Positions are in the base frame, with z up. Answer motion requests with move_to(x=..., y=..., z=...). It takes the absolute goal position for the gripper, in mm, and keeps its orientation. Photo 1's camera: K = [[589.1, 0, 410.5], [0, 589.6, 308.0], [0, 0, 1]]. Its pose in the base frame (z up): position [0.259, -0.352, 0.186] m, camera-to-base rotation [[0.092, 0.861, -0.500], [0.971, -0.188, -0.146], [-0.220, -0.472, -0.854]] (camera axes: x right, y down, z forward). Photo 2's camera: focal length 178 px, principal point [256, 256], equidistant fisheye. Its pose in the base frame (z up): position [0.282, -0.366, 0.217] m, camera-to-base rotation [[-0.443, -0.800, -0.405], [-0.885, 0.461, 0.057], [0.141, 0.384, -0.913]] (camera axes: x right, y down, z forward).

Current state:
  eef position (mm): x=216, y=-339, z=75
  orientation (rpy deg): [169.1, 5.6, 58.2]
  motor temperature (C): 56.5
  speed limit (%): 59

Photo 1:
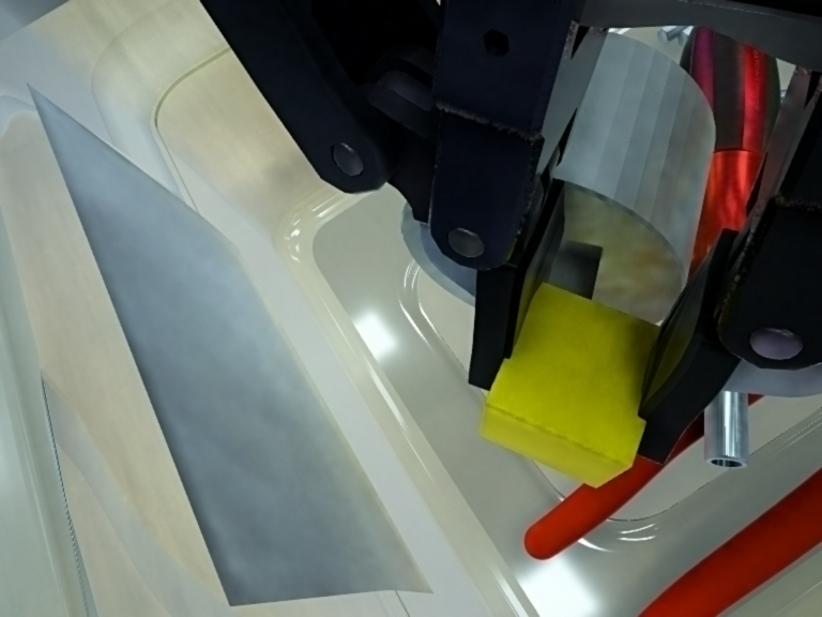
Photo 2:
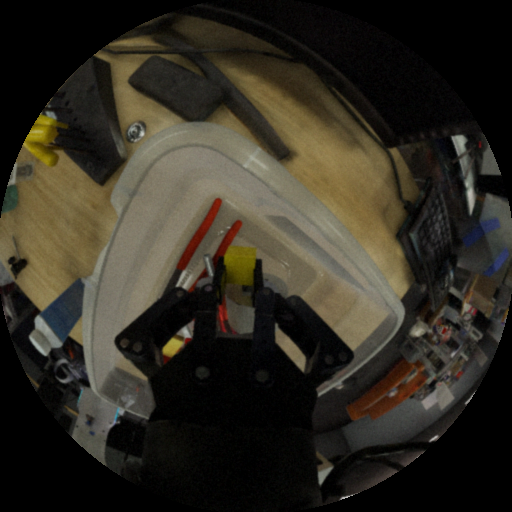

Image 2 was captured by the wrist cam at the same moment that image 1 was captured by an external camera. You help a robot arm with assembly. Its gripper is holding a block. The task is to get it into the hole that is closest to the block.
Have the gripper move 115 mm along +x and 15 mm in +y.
move_to(x=331, y=-324, z=75)
